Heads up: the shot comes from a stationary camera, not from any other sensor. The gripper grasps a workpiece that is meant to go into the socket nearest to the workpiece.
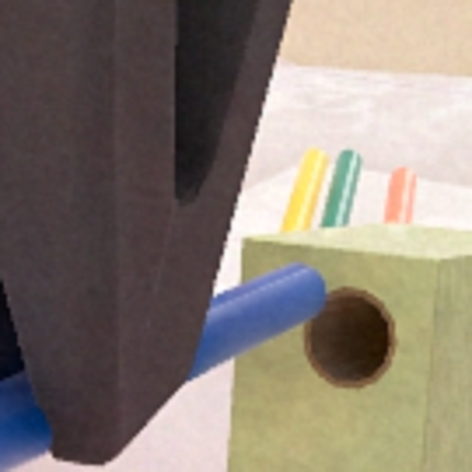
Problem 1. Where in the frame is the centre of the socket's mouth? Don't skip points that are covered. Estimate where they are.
(349, 338)
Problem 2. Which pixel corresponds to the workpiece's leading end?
(300, 291)
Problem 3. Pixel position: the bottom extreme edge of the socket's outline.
(357, 381)
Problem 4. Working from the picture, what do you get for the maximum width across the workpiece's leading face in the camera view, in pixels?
59
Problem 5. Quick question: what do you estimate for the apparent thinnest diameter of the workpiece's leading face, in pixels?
55
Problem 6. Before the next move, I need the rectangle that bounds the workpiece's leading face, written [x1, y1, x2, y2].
[272, 262, 328, 320]
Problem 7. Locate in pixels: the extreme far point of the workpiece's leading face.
(272, 297)
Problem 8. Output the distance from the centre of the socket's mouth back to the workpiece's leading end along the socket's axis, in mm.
6.4
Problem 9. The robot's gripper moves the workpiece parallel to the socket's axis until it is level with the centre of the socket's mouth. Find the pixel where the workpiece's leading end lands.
(329, 287)
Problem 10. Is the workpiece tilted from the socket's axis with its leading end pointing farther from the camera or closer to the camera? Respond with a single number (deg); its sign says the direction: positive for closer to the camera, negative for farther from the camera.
-6.2
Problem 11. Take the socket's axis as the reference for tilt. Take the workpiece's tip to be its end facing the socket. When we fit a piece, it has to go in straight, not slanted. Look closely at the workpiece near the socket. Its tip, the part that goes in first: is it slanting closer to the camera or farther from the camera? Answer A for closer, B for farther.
B
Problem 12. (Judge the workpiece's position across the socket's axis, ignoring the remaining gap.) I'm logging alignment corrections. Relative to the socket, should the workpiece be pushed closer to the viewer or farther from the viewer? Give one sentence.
It should be pushed closer to the viewer.
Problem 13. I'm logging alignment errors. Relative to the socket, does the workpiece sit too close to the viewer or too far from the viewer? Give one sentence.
It sits too far from the viewer.
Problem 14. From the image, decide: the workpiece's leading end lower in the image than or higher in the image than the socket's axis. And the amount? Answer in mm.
4.6 mm higher
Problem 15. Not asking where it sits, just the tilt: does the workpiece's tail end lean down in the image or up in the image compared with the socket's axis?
Down
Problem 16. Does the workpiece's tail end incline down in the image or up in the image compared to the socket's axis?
Down
